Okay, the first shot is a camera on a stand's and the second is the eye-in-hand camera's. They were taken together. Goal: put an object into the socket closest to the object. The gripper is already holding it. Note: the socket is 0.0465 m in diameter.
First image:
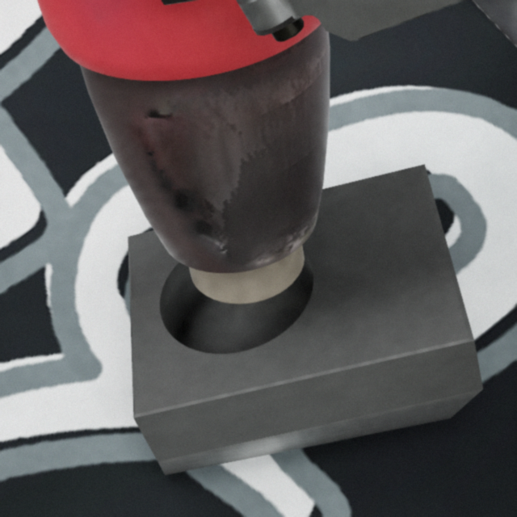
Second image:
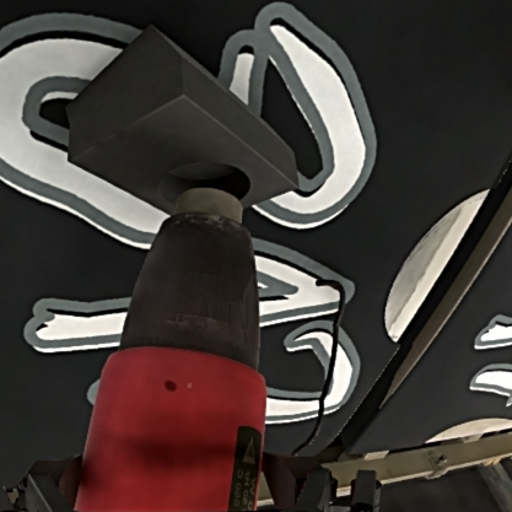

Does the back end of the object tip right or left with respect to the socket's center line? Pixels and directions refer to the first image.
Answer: right
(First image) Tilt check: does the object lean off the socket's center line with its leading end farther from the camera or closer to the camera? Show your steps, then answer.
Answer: Leading end at (247, 266)
50 mm back along its center line: (218, 117)
If it were straight, that would be at (199, 137)
The difference has a component of 13.5 px farther from the camera
At about 2.55 px/mm, that's 13.5 / 2.55 = 5.3 mm
Its back end leans asin(5.3 / 50) = 6° that way, so its leading end points closer to the camera
Final answer: closer
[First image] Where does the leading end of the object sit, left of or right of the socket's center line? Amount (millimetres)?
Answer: 5.6 mm right
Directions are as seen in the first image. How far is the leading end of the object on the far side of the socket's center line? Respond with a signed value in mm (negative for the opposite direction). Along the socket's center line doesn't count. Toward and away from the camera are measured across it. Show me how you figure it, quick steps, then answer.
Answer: The first image: leading end at (247, 266), socket at (235, 289)
The second image: leading end at (209, 204), socket at (204, 187)
Let g be the gap along the axis, d the offset away from the first image's camera, and s the offset to the right in the first image
s ≈ 5.6 mm
In the first image it looks 4.7 mm out along the axis: 0.68 g + 0.73 d - 0.01 s = 4.7
In the second image it looks 1.8 mm across the axis (right is positive): -0.7 d - 0.72 s = 1.8
Solving: g = 15.9 mm, d = -8.3 mm
Final answer: -8.3
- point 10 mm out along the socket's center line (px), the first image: (227, 267)
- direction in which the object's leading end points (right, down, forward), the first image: [0.14, 0.76, 0.63]
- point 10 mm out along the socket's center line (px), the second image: (205, 204)
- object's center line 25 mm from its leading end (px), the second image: (203, 251)
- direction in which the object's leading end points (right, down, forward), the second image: [0.16, -0.95, 0.27]
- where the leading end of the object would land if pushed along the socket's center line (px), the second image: (207, 176)
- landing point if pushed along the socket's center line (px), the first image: (261, 302)
